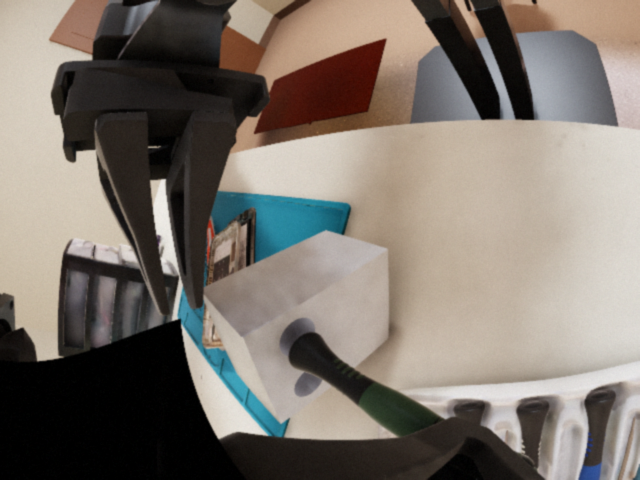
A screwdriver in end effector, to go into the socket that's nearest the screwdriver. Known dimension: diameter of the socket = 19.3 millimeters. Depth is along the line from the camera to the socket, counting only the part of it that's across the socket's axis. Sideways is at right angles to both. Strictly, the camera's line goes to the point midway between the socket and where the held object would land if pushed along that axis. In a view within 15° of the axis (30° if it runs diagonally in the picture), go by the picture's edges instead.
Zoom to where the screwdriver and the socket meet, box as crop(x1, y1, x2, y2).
crop(240, 270, 450, 480)
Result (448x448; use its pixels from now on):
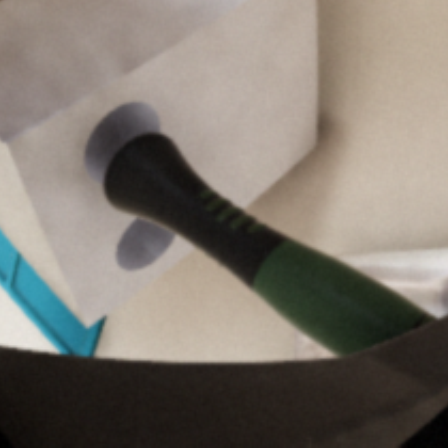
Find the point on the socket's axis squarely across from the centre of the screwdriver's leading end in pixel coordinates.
x=137, y=154
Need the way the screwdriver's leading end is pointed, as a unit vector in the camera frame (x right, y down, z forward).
[-0.66, -0.22, 0.72]
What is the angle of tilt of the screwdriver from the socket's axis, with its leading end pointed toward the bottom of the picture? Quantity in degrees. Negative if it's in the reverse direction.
0.6
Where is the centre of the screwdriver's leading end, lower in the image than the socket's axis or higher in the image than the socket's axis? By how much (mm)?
2 mm lower
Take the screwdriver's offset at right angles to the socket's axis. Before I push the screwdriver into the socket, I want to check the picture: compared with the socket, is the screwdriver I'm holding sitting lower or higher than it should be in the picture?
lower
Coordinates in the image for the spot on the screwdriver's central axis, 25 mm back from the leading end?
x=223, y=231
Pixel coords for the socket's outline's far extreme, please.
x=146, y=162
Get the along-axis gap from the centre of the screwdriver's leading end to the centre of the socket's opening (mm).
4
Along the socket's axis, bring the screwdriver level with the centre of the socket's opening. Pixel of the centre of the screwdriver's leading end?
x=120, y=156
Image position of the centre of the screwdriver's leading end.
x=133, y=166
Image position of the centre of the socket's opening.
x=123, y=144
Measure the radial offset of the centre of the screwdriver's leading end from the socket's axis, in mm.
3
